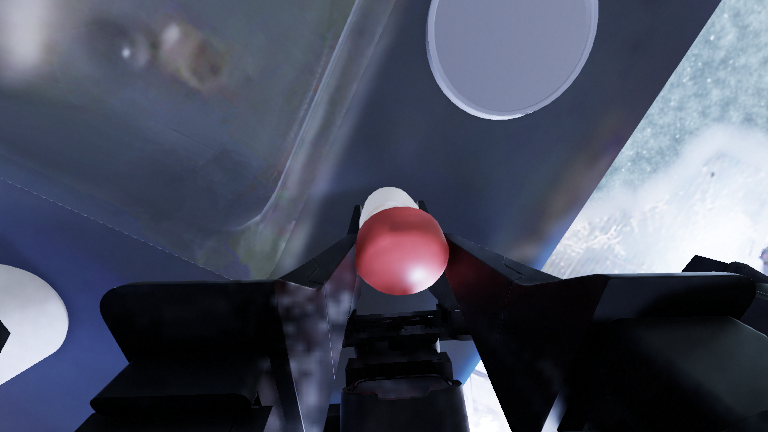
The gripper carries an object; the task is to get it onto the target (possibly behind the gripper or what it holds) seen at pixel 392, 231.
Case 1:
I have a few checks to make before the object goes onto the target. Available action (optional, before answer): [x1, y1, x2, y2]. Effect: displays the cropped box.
[330, 190, 470, 330]
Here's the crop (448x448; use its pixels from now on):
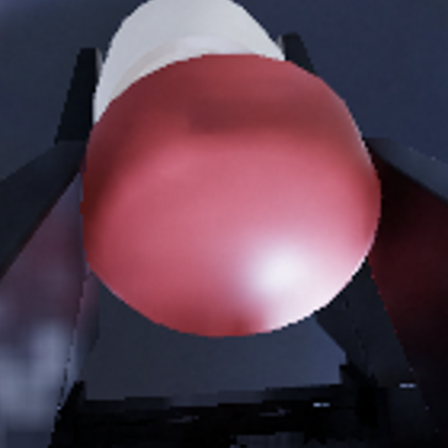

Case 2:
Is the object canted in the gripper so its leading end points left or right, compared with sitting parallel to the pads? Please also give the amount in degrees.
Left, 1°

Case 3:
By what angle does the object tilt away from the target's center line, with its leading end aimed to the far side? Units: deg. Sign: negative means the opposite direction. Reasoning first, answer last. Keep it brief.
If it were straight, the object would be seen about 19° from end-on
It's seen about 41° from end-on
Its back end leans 41 - 19 = 22° to the far side, so its leading end points to the near side
Final answer: -22

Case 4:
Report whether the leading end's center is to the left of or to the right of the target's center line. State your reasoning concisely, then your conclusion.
Leading end at [222, 170], target at [200, 133]
Gap along the axis ≈ 16.8 mm
Pushed straight on, it lands at [214, 140]
Its miss has a component of 12.3 px right
Scale that way ≈ 5.75 px/mm
Offset = 12.3 / 5.75 = 2.1 mm
Final answer: Right
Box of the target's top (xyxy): [103, 37, 296, 224]
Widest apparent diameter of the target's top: 197 px
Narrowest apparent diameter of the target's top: 186 px
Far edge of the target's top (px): [220, 223]
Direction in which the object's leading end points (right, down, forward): [-0.04, -0.55, 0.83]
